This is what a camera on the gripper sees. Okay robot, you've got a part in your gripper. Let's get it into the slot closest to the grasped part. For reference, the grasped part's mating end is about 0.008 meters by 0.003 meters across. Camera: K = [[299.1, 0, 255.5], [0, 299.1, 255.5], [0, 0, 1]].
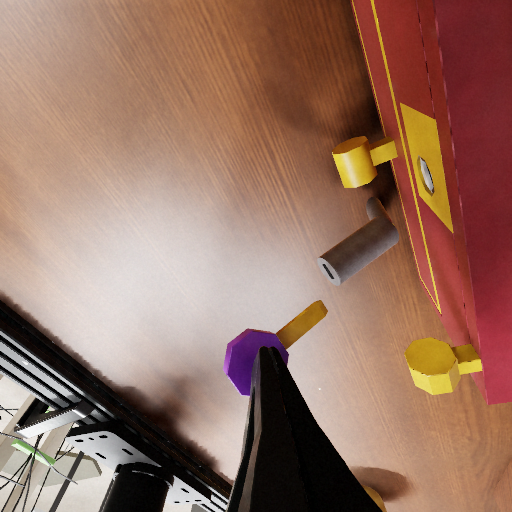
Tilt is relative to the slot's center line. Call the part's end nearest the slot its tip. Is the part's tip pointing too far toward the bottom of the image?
No
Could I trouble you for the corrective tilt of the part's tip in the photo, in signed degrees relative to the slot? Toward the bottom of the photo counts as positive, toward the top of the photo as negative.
+2°
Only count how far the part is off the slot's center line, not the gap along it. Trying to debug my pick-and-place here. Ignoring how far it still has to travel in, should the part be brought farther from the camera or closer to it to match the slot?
Farther
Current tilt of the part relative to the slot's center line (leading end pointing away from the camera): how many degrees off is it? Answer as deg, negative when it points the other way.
7
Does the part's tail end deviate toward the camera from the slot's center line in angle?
yes
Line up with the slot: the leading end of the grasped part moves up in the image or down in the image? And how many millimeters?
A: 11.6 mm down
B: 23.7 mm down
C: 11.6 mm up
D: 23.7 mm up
C
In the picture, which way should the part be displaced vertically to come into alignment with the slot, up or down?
Up
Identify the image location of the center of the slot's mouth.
(328, 271)
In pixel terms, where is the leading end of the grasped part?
(324, 305)
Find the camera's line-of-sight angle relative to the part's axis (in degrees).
68 degrees
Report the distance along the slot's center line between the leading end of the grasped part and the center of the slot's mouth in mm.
13.7 mm
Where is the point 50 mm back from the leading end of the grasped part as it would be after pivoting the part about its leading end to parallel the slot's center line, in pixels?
(235, 371)
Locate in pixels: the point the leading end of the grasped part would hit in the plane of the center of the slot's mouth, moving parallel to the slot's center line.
(346, 288)
